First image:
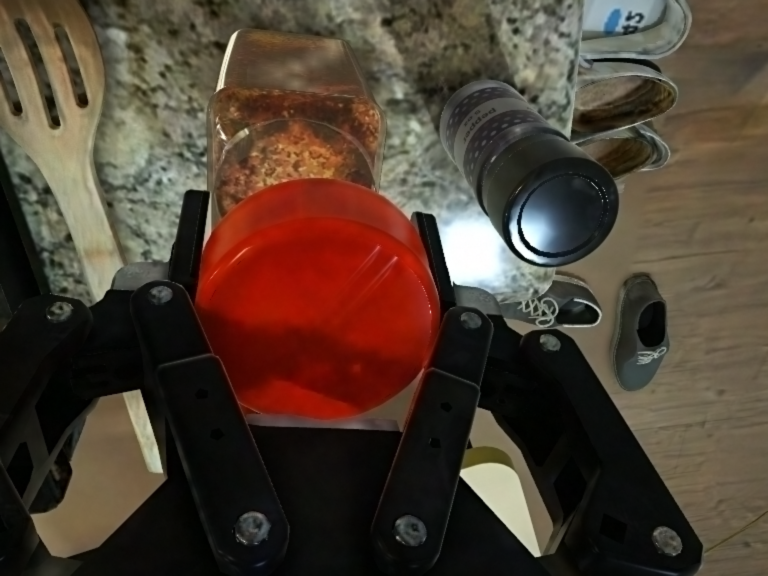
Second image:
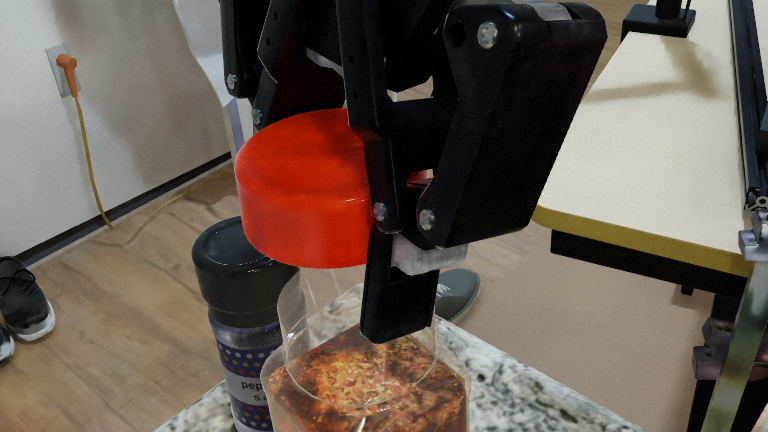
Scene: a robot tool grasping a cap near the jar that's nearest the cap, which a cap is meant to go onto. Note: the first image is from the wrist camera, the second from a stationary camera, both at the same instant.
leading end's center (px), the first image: [315, 282]
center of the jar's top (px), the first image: [297, 228]
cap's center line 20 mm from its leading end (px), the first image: [319, 329]
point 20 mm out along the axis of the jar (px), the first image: [298, 261]
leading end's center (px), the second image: [337, 212]
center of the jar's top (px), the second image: [355, 297]
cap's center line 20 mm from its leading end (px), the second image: [331, 155]
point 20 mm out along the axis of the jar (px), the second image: [349, 248]
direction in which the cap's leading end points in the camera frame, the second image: [0.06, 0.83, 0.56]
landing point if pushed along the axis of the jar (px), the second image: [347, 291]
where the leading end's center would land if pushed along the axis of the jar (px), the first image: [311, 228]
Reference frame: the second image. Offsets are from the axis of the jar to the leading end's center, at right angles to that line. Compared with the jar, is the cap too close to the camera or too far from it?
Too far
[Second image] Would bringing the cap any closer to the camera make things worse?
No
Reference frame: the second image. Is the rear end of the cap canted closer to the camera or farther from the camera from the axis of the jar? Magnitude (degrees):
farther, 1°
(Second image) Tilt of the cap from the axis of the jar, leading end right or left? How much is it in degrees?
left, 1°
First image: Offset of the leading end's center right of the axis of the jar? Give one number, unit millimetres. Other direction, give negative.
+4.1
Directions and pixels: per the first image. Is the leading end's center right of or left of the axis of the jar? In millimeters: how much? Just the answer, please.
right, 4.1 mm
